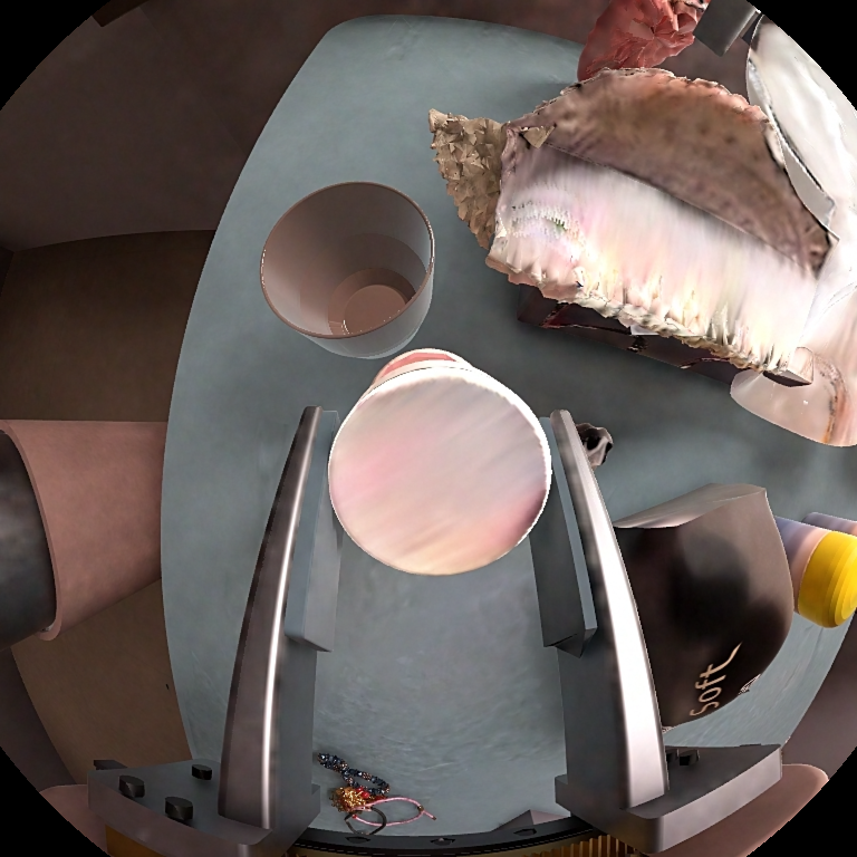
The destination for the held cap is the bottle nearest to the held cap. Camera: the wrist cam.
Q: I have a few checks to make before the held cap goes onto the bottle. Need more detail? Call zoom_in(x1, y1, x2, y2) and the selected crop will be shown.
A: zoom_in(300, 300, 600, 600)
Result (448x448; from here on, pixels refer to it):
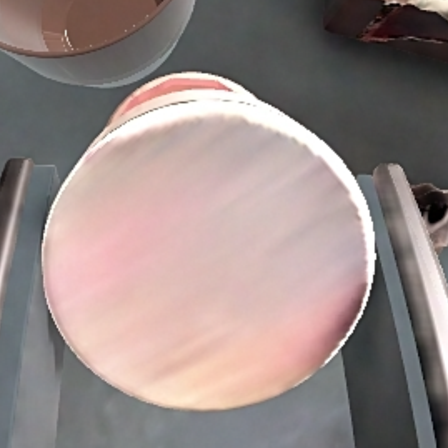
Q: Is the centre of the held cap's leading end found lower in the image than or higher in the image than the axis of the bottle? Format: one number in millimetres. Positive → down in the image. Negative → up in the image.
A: 11.2
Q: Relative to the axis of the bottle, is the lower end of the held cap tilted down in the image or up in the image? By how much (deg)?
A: Up, 16 degrees
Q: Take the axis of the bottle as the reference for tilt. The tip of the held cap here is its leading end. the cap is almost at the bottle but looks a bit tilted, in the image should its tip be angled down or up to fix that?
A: its tip should be angled down.
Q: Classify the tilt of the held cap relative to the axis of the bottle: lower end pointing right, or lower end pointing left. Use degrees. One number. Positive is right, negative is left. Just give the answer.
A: -3
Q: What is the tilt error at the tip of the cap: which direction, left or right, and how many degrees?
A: Left, 3°
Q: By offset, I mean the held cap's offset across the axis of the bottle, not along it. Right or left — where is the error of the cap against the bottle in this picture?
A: Right
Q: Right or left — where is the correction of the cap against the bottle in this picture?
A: Left
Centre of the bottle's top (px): (190,161)
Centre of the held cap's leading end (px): (202,226)
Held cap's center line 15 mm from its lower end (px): (209,266)
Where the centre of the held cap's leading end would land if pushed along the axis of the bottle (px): (201,216)
